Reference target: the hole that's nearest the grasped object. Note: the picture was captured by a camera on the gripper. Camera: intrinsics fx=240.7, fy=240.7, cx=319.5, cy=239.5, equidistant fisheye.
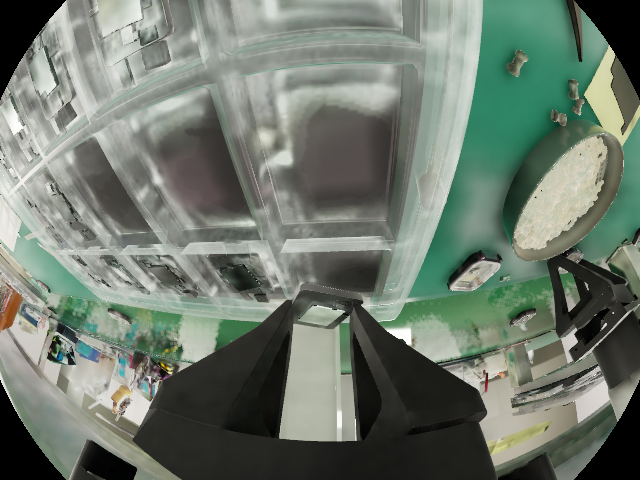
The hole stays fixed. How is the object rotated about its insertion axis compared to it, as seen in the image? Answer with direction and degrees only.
clockwise 24 degrees
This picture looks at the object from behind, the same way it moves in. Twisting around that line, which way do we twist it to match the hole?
Counterclockwise.
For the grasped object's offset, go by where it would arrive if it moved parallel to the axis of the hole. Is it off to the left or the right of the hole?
left
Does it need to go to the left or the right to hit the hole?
right
